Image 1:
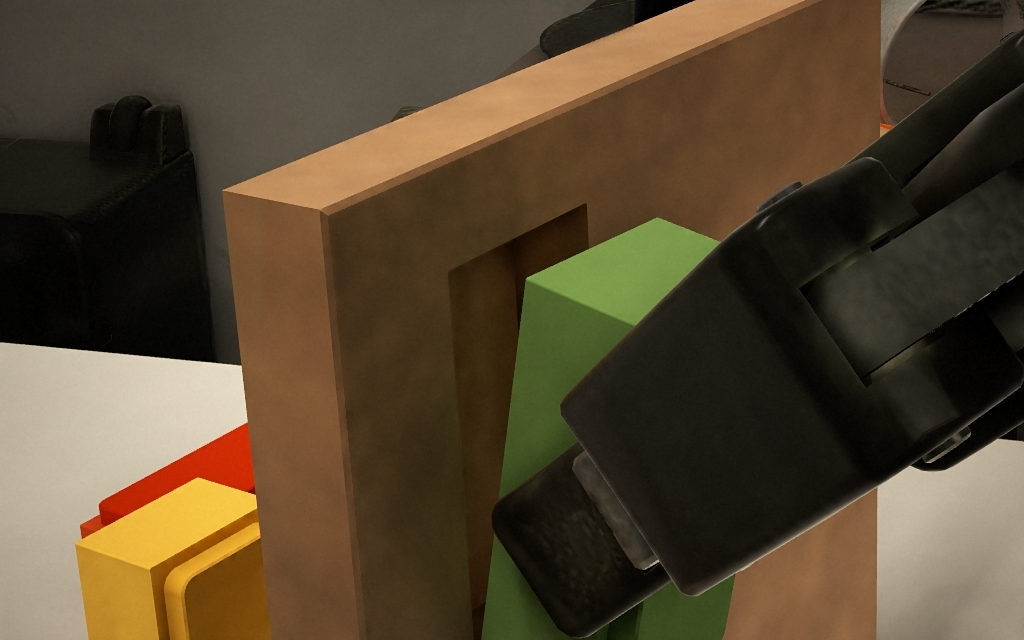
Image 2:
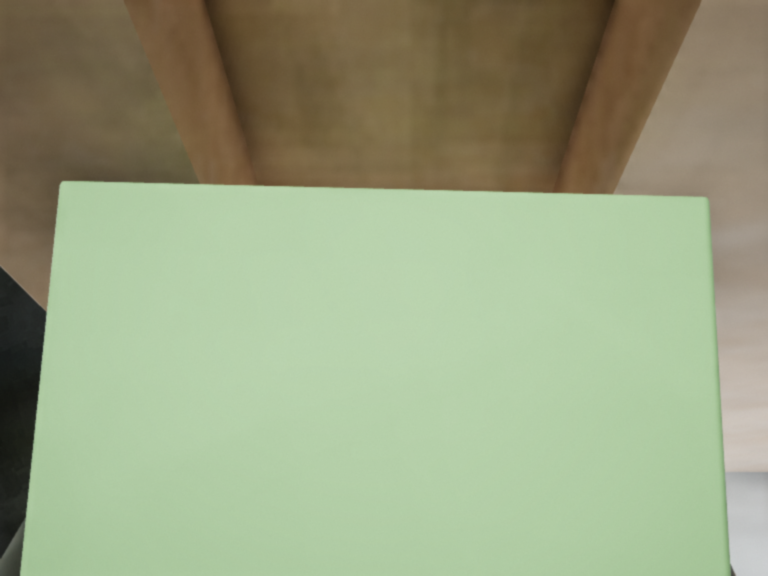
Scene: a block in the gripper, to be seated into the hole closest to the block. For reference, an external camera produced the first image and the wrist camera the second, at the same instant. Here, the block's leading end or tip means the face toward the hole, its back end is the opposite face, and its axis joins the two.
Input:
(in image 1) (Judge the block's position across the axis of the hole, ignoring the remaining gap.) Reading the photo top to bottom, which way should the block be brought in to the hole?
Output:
Toward the bottom
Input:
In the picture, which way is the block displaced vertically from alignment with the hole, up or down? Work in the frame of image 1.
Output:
Up
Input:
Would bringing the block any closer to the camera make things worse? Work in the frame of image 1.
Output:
Yes
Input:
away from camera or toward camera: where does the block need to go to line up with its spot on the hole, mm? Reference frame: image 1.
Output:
away from camera, 3 mm
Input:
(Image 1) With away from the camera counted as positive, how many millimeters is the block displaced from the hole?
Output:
-3 mm
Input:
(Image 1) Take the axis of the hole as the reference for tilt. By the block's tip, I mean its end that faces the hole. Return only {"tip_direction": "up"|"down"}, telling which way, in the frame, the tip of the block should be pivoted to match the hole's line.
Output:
{"tip_direction": "down"}
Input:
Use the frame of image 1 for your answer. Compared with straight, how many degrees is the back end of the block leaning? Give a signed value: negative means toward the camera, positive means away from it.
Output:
+5°
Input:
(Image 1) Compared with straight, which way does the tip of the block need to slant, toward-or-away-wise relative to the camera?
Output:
Away from the camera
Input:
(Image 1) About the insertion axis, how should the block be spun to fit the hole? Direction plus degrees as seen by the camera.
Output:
CCW 2°
